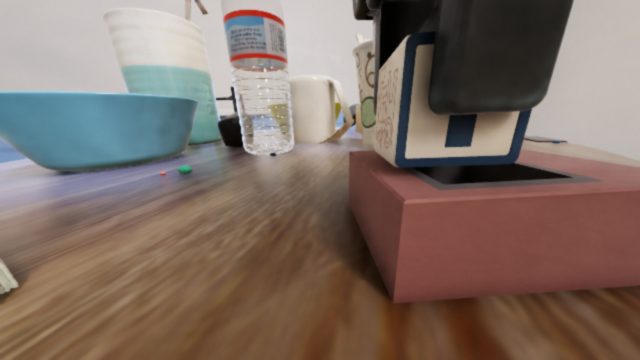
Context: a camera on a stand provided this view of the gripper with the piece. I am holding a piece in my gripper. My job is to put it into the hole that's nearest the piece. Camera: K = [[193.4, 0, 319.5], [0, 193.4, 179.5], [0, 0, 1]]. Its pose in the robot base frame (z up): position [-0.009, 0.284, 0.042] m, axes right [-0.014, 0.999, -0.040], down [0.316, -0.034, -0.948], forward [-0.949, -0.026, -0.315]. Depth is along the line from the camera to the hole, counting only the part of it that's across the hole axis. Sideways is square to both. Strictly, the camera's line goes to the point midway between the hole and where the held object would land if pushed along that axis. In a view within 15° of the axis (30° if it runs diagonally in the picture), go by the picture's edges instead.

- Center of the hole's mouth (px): (460, 164)
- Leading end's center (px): (427, 156)
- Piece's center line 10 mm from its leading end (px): (431, 124)
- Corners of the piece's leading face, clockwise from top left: (371, 151), (449, 148), (520, 164), (394, 168)
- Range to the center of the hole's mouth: 7.4 cm
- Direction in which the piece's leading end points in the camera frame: [0.05, 0.96, 0.28]
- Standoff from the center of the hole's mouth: 2 mm
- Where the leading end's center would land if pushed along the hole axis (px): (426, 162)
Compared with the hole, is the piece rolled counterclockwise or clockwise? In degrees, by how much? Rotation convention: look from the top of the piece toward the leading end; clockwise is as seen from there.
Clockwise, 6°
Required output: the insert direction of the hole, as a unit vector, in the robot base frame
[0.00, 0.00, -1.00]
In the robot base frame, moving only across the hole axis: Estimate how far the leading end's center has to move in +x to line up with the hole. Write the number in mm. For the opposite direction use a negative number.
5
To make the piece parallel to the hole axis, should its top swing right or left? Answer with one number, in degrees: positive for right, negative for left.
1
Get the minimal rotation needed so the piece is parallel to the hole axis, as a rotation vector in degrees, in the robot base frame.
[0, 2, 0]
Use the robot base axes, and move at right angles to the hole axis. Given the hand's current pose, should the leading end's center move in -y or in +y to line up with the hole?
+y
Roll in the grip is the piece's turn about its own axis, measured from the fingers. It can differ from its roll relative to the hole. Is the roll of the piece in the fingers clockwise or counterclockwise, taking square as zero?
Clockwise
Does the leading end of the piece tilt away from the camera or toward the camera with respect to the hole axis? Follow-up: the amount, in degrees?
Toward, 1°
